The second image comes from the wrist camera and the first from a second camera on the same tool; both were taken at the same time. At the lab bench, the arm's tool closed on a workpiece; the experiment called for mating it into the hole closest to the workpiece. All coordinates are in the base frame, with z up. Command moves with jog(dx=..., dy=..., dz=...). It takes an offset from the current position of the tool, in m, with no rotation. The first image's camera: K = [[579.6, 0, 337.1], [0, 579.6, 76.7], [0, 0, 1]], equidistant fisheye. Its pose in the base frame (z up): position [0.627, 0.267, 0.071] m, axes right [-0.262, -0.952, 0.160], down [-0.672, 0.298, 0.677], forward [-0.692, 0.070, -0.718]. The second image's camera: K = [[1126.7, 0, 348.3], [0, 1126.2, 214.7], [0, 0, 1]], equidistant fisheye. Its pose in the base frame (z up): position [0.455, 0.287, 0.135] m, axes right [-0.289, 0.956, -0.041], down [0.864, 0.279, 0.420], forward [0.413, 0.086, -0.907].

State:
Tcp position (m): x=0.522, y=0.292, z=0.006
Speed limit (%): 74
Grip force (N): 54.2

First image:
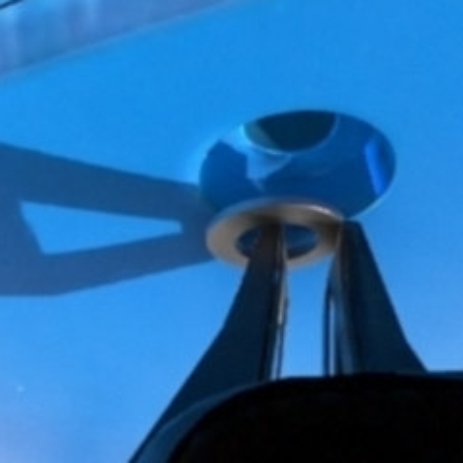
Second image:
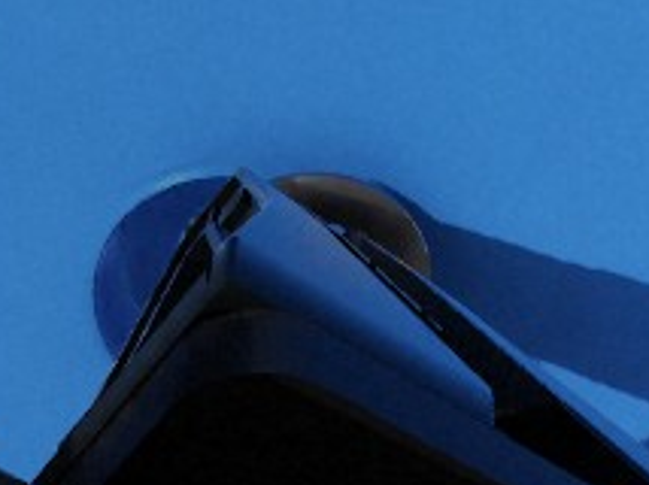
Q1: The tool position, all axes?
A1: x=0.522, y=0.292, z=0.006
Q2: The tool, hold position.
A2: jog(dx=0.000, dy=0.000, dz=0.000)
